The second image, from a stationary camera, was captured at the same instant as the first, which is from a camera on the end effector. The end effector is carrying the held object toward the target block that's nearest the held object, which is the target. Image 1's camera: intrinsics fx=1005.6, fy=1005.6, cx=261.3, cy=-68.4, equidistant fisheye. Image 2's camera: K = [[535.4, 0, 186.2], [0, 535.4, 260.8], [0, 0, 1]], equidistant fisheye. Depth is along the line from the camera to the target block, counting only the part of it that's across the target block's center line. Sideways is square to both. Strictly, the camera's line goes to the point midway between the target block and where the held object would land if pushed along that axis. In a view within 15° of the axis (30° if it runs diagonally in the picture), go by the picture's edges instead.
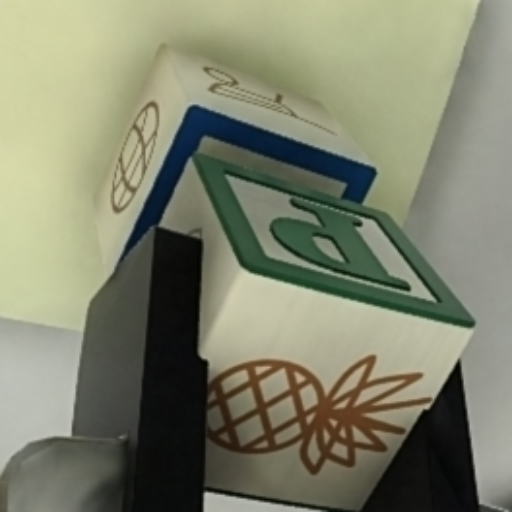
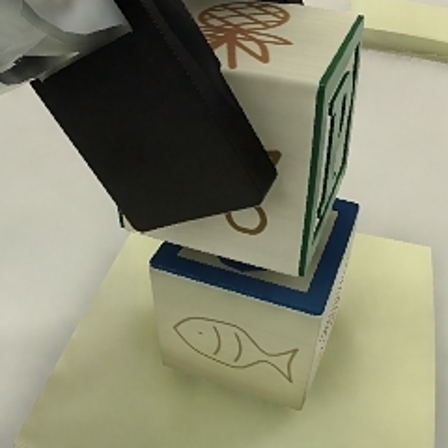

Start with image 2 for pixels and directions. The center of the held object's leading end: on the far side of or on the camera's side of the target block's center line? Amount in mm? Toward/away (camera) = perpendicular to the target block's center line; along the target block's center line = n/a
Far side, 0.6 mm
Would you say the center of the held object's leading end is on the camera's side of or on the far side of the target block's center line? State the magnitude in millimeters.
Far side, 0.6 mm
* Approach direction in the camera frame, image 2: [0.05, 0.73, 0.68]
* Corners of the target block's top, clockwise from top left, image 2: [215, 169], [361, 203], [324, 314], [146, 263]
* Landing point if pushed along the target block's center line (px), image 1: [238, 254]
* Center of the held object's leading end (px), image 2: [241, 197]
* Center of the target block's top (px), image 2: [262, 230]
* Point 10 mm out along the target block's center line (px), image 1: [262, 265]
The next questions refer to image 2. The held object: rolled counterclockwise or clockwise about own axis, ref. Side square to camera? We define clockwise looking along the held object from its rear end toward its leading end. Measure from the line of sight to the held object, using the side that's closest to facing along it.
Clockwise
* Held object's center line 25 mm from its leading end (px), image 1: [299, 383]
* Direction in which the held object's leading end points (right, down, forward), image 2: [0.06, 0.72, 0.69]
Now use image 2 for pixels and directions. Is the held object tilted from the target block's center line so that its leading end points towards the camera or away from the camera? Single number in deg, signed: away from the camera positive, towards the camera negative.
1
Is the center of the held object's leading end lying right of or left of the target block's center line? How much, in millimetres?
Left, 3.7 mm
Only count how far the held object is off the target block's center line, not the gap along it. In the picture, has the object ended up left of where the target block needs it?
Yes
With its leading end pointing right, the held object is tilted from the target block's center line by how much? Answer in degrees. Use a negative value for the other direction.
0
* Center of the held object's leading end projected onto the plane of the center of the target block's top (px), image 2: [241, 227]
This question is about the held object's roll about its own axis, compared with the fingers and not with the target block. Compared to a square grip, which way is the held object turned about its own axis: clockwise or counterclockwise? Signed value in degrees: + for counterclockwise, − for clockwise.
0
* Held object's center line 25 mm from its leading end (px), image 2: [242, 56]
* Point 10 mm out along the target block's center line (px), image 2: [264, 183]
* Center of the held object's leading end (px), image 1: [248, 276]
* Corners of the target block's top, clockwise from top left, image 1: [190, 102], [381, 168], [293, 340], [107, 289]
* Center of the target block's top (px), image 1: [245, 230]
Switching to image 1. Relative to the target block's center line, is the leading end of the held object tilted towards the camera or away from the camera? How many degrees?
Towards, 1°
